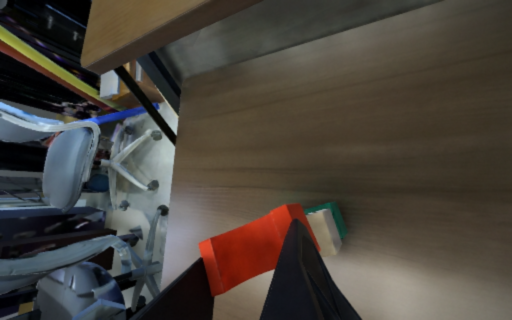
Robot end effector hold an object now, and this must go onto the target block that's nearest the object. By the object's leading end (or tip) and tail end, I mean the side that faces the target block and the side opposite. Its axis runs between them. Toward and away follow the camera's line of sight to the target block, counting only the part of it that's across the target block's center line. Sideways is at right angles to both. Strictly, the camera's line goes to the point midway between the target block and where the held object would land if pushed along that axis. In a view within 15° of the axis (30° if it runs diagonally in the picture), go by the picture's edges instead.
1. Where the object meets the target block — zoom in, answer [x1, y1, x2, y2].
[160, 140, 340, 320]
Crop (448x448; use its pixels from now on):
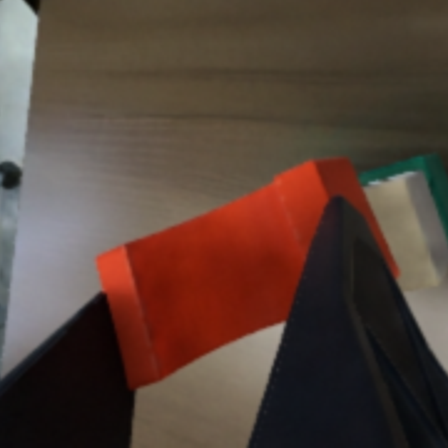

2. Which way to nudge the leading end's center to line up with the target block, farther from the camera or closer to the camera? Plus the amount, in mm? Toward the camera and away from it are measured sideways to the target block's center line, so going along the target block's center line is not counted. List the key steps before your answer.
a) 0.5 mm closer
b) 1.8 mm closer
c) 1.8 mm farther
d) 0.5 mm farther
Leading end at (268, 253), target block at (320, 251)
Gap along the axis ≈ 25.9 mm
Pushed straight on, it lands at (307, 236)
Its miss has a component of 5.6 px farther from the camera
Scale that way ≈ 3.04 px/mm
Offset = 5.6 / 3.04 = 1.8 mm
So: b

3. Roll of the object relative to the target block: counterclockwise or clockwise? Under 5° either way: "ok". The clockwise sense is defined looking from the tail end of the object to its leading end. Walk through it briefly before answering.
Across its leading end, its midline runs from (248, 197) to (290, 313)
Matched to the target block, that would run from (254, 195) to (283, 314)
So it's rolled about 7° counterclockwise
So: Counterclockwise
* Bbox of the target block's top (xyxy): [223, 175, 442, 319]
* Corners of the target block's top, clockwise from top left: (223, 222), (404, 175), (442, 288), (245, 319)
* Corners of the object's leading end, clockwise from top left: (161, 235), (347, 154), (401, 275), (194, 345)
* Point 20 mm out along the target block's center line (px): (292, 266)
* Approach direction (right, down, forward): [0.50, 0.14, 0.85]
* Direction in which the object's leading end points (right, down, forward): [0.44, 0.17, 0.88]
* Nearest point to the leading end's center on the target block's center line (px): (282, 271)
